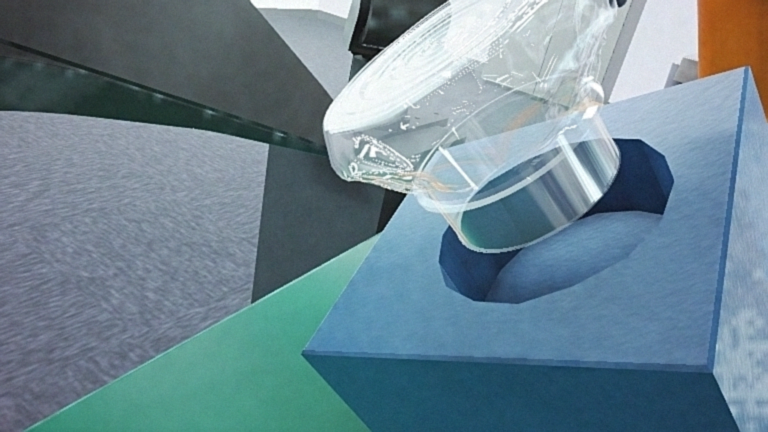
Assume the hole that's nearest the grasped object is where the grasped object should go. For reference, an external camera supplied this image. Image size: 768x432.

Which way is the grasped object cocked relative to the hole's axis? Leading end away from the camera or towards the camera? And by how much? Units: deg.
1° towards
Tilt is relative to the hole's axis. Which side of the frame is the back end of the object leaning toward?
Left
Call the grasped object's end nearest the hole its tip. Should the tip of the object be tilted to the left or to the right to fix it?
The tip should be tilted to the left.
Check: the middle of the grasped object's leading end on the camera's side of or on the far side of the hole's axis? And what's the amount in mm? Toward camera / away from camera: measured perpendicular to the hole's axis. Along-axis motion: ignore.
0.0 mm
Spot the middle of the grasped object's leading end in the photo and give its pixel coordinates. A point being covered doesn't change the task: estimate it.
[532, 189]
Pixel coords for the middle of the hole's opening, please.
[544, 212]
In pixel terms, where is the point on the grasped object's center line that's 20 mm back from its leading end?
[489, 122]
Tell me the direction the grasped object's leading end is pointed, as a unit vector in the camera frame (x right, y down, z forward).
[0.57, 0.72, 0.39]
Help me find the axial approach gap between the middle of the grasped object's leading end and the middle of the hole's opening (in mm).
7.1
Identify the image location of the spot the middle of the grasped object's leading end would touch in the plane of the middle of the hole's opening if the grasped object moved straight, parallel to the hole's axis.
[544, 211]
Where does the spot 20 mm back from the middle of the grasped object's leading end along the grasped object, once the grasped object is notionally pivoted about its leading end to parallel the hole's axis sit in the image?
[494, 120]
